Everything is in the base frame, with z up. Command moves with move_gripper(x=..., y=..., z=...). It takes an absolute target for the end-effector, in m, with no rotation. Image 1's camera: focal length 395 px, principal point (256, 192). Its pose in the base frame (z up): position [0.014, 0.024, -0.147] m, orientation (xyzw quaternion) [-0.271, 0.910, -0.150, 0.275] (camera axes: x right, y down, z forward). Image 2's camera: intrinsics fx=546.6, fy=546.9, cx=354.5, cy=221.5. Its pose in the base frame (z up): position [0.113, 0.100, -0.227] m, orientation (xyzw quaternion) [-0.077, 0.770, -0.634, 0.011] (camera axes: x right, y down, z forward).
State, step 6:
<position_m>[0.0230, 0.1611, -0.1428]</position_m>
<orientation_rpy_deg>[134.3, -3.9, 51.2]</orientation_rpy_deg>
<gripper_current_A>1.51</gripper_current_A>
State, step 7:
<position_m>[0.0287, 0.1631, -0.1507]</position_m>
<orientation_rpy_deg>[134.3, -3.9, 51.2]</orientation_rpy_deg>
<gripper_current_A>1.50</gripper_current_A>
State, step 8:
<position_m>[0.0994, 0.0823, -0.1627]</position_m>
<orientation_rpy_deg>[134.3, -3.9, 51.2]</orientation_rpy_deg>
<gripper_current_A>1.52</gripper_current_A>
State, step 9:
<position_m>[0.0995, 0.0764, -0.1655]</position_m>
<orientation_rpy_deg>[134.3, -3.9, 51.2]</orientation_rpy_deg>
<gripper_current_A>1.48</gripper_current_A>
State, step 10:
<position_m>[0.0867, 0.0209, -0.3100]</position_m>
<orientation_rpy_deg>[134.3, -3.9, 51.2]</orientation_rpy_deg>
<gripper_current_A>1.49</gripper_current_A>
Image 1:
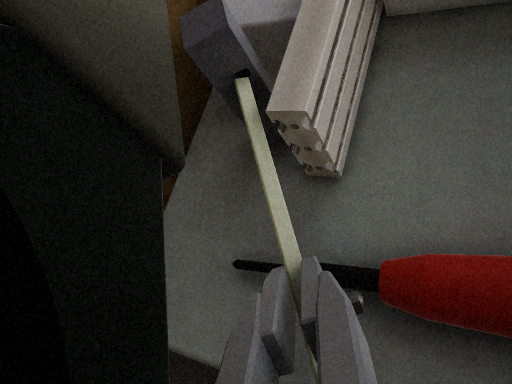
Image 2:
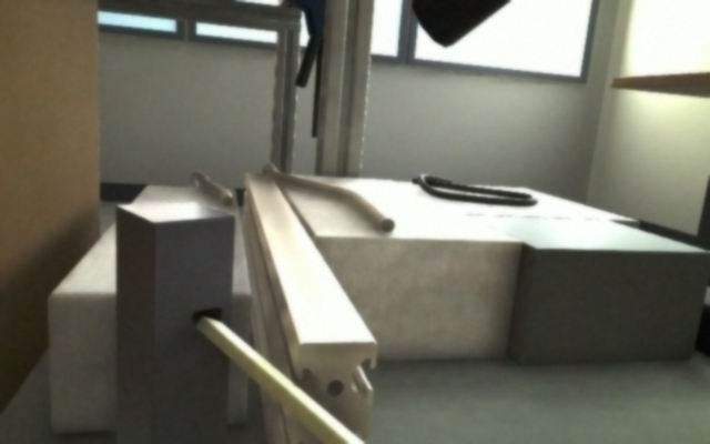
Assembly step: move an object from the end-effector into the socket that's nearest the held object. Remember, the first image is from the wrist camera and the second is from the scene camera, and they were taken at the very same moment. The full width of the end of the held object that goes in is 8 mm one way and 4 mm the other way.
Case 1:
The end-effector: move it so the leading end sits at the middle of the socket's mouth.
move_gripper(x=0.0880, y=0.0188, z=-0.3093)

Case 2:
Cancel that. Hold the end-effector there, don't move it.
move_gripper(x=0.0867, y=0.0209, z=-0.3100)

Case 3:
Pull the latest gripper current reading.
1.49 A
